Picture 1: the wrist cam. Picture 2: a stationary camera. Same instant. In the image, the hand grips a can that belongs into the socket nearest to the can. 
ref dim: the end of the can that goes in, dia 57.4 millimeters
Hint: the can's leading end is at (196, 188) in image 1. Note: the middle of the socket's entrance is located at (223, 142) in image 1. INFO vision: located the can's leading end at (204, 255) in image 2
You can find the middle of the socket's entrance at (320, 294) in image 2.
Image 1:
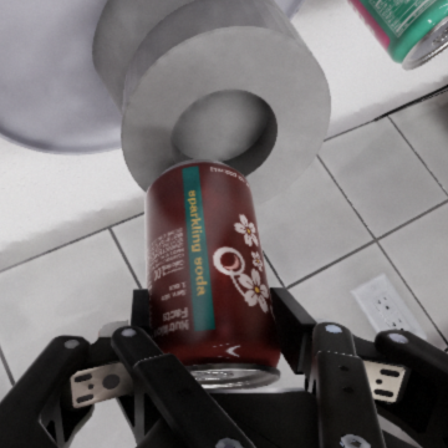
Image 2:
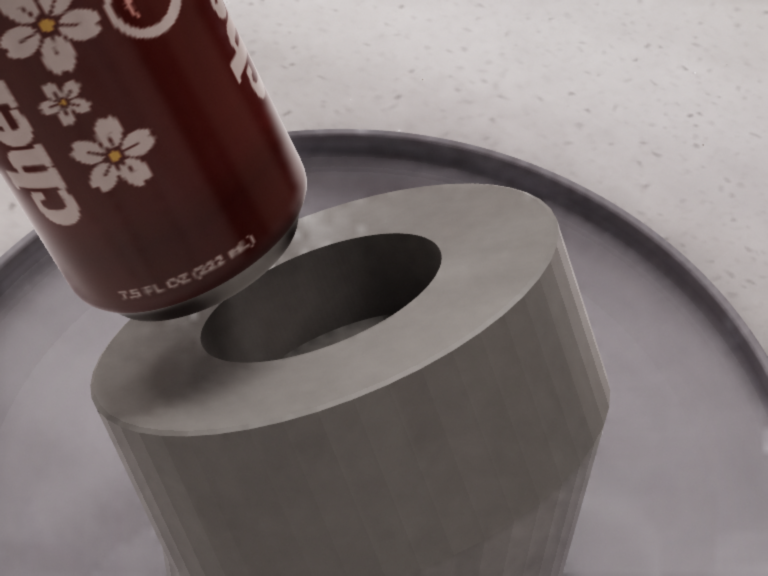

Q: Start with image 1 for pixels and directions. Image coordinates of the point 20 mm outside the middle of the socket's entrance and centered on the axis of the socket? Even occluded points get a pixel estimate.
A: (228, 164)

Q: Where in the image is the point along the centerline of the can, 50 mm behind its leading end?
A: (203, 268)

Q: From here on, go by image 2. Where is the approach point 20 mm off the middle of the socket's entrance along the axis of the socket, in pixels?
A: (289, 218)

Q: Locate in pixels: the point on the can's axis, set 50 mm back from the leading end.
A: (99, 66)

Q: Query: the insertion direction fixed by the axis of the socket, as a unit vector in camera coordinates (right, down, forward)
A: [0.33, 0.87, 0.38]

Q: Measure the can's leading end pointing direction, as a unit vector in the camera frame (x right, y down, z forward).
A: [0.37, 0.76, 0.53]

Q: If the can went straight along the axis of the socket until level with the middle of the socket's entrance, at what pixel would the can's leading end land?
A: (239, 336)

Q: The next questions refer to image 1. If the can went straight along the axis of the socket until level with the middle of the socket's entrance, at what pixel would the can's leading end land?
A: (192, 164)

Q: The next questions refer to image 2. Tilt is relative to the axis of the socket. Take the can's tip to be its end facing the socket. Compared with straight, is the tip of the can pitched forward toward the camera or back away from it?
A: The tip is pitched back away from the camera.

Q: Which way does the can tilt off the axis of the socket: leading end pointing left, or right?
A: Right

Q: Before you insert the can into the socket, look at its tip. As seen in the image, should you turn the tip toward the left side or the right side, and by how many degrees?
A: The left side, 5 degrees

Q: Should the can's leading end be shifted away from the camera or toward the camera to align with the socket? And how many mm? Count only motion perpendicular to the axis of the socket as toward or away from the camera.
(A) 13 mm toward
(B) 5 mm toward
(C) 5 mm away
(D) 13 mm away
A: C

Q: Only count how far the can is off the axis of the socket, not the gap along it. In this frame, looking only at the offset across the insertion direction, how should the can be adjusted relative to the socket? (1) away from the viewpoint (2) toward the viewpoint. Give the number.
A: 1

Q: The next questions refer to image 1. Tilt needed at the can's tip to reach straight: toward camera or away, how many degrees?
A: Away, 10°

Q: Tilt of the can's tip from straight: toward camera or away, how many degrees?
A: Toward, 10°

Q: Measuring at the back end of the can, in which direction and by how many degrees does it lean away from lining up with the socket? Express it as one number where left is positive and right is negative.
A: +3°

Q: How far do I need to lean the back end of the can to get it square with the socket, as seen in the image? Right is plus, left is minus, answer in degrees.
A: 3°
